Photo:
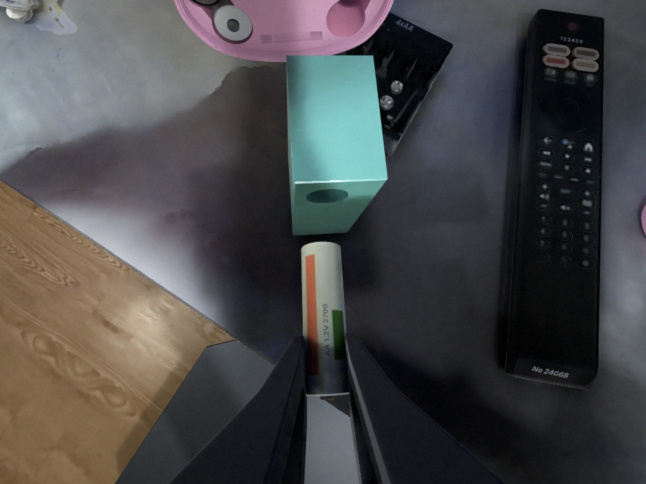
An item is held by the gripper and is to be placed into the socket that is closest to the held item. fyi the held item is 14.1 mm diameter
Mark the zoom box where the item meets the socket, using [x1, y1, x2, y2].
[120, 30, 460, 370]
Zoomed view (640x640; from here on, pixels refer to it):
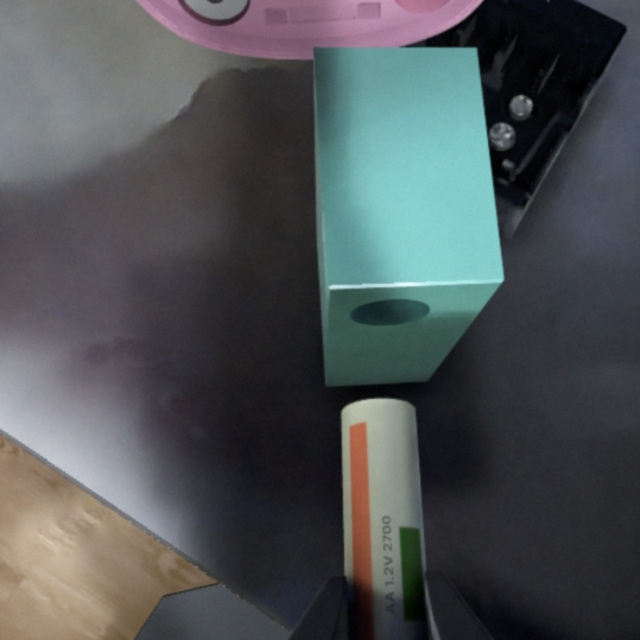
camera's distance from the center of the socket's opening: 13.8 cm
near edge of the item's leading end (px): (376, 394)
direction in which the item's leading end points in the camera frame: [-0.04, -0.93, 0.37]
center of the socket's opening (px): (389, 313)
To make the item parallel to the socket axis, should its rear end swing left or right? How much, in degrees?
right, 1°
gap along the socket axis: 22.9 mm
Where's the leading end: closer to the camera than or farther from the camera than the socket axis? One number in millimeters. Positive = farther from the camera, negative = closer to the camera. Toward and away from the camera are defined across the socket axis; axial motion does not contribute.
-12.3
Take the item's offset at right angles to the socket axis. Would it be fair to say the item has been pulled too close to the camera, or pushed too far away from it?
pulled
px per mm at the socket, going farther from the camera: 1.5
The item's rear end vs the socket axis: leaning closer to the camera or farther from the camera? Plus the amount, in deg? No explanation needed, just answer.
closer, 11°
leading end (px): (378, 408)
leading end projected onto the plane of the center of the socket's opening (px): (369, 295)
